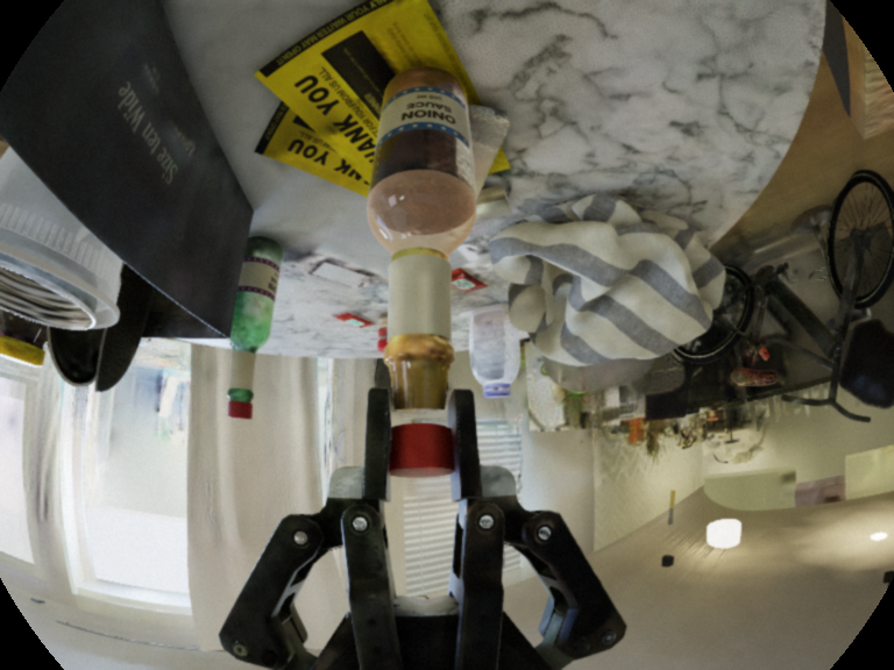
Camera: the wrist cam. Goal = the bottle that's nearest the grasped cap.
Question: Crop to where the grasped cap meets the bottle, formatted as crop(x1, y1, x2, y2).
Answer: crop(360, 390, 480, 510)
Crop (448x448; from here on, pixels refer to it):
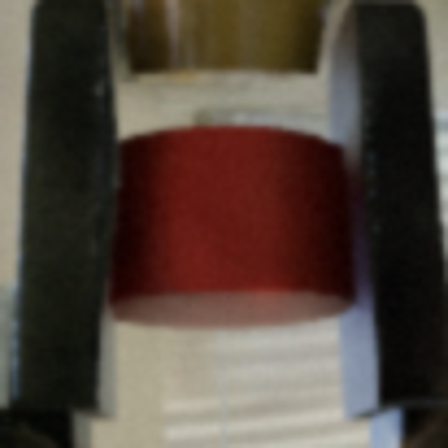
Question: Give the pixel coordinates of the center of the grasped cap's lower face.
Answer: (222, 160)
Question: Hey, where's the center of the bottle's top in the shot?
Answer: (224, 78)
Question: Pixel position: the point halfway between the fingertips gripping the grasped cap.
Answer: (225, 26)
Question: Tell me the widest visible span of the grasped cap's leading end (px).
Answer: 248 px
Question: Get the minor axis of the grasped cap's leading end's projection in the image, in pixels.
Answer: 68 px
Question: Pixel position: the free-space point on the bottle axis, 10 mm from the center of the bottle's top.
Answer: (225, 181)
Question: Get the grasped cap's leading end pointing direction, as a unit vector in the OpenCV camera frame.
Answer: [-0.05, -0.85, 0.52]
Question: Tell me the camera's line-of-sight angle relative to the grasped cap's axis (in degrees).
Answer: 74 degrees
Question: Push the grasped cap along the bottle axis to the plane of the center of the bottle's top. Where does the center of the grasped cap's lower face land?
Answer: (221, 77)
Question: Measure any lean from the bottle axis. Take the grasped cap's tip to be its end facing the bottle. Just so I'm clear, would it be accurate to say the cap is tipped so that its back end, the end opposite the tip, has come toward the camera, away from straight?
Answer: Yes
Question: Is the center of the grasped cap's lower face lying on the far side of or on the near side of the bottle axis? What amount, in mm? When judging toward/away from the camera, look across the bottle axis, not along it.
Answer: Unclear from this view: somewhere between 17.0 mm to the near side and 7.0 mm to the far side. I'd look again from closer, or from another side.
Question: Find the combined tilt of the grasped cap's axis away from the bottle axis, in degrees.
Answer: 15 degrees
